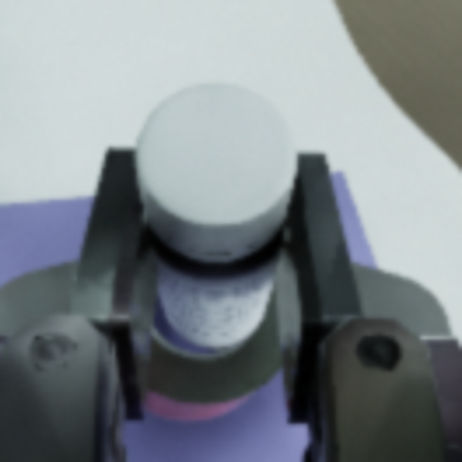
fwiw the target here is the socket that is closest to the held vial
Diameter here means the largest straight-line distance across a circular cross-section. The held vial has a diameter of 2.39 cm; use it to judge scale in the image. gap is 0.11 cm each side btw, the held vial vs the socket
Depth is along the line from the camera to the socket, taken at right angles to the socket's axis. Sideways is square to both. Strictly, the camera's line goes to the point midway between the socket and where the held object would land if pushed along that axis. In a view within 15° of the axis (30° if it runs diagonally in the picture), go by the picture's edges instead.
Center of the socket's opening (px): x=199, y=300
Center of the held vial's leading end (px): x=214, y=301
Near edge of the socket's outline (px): x=175, y=346
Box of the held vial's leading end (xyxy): [164, 254, 264, 349]
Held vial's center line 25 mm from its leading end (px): x=214, y=270
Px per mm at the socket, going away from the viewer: 3.8
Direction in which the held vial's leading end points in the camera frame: [-0.05, 0.45, 0.89]
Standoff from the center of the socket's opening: 5 mm
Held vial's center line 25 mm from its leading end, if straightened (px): x=237, y=258
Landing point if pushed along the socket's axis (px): x=210, y=307
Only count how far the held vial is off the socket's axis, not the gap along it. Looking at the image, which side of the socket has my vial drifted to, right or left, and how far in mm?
Right, 3 mm
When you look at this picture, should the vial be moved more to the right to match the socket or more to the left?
left
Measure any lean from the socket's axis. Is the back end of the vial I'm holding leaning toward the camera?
Yes.
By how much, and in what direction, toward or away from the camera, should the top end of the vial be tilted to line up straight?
11° away from the camera
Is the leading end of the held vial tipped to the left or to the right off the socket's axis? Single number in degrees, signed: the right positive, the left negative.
7
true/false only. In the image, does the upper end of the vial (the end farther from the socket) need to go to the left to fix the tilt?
false
